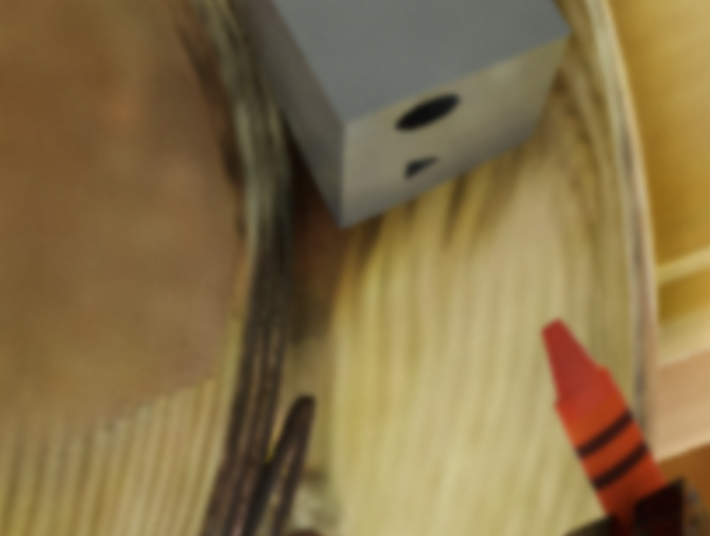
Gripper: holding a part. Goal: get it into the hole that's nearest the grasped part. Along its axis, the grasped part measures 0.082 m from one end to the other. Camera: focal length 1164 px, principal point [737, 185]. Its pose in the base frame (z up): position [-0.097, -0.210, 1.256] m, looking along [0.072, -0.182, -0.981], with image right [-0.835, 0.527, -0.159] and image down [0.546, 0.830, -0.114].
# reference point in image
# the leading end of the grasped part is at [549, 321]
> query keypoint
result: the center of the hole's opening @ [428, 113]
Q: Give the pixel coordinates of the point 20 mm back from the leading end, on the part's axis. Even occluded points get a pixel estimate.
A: [615, 455]
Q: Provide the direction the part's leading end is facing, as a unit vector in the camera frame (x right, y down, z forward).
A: [-0.46, -0.88, 0.11]
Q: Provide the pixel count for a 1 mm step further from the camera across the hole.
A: 2.6
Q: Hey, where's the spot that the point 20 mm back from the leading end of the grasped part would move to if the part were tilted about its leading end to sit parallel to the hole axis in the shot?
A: [624, 450]
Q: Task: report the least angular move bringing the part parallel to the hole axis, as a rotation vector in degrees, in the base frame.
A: [4, 0, 5]
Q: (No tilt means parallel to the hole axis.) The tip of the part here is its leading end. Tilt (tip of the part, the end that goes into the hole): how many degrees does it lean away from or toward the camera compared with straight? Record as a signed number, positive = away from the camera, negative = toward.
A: -5°
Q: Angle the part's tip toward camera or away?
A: away
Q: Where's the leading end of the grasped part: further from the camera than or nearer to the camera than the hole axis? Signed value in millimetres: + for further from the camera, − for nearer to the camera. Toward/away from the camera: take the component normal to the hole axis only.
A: -0.7
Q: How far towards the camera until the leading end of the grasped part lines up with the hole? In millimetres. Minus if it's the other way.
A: -0.7
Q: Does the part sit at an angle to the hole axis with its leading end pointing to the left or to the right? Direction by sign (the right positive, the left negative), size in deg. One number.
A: 4
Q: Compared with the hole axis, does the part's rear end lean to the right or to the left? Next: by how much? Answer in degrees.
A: left, 4 degrees
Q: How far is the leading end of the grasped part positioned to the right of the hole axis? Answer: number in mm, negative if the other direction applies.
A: -0.1
